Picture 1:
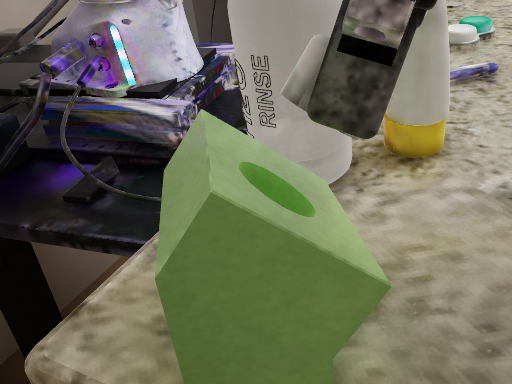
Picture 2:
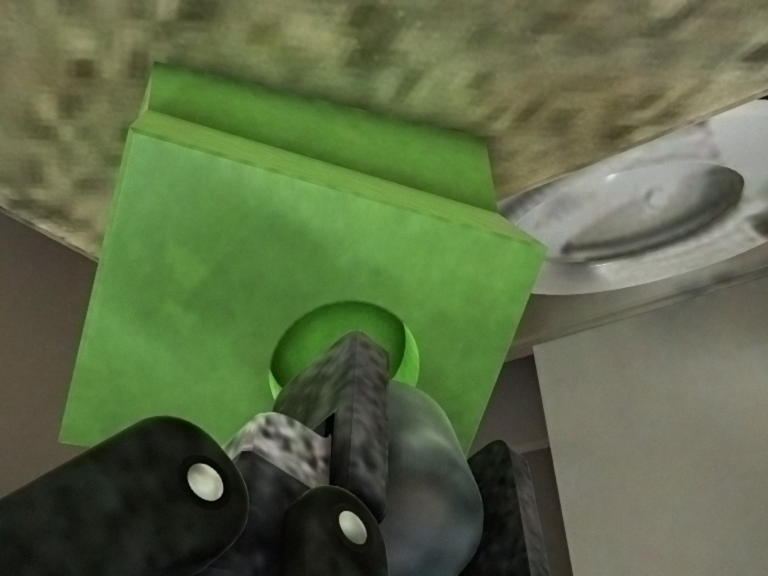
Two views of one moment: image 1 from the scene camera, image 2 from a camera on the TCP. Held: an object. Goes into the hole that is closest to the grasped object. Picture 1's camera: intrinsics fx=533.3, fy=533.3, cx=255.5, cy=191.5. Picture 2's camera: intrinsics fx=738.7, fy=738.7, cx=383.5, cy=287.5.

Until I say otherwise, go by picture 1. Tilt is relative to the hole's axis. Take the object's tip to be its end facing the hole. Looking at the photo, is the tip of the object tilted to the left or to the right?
To the right.

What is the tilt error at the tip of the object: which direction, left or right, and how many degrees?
Right, 3°

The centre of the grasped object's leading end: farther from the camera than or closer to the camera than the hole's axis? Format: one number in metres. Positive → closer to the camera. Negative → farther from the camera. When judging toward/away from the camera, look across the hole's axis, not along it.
0.0020

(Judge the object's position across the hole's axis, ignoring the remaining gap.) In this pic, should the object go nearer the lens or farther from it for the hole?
Farther

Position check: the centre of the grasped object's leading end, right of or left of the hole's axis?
Left

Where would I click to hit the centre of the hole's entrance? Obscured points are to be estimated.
(277, 188)

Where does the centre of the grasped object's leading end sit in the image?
(319, 116)

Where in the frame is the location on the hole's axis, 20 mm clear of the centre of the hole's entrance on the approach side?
(309, 141)

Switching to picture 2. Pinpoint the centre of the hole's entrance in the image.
(345, 371)

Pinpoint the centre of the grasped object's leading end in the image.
(371, 455)

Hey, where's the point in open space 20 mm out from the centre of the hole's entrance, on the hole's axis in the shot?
(361, 416)

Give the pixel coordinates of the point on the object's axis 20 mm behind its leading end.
(386, 527)

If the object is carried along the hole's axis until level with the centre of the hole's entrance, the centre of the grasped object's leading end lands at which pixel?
(347, 383)

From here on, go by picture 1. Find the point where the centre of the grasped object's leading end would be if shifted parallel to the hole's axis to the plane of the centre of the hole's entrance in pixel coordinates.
(271, 186)

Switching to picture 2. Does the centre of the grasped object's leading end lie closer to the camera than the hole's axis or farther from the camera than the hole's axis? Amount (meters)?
Farther, 0.0029 m

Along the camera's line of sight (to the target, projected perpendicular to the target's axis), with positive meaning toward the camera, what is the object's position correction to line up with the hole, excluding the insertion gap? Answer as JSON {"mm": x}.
{"mm": 2.9}
